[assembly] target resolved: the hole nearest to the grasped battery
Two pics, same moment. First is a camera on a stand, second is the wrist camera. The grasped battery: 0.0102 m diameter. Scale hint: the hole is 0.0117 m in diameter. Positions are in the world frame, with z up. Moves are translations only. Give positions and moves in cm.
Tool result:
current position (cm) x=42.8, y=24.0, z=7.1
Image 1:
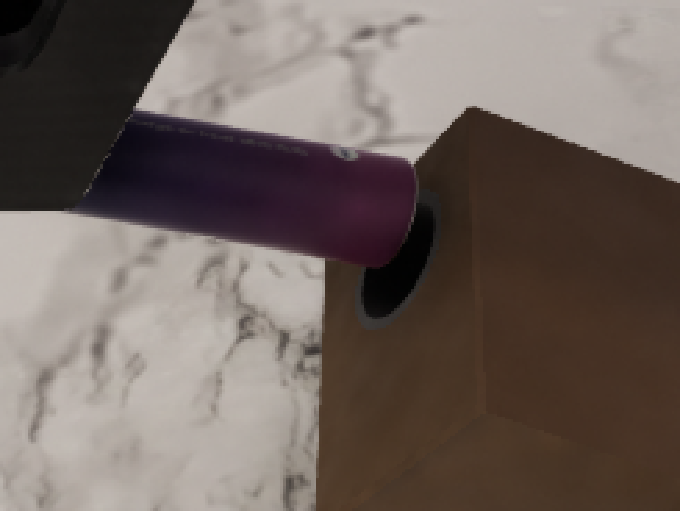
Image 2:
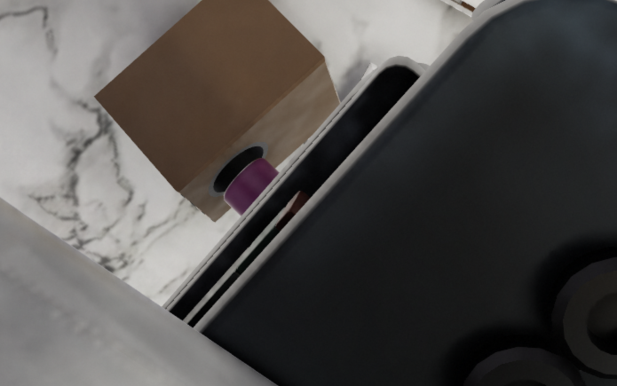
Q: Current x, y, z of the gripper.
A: x=42.8, y=24.0, z=7.1
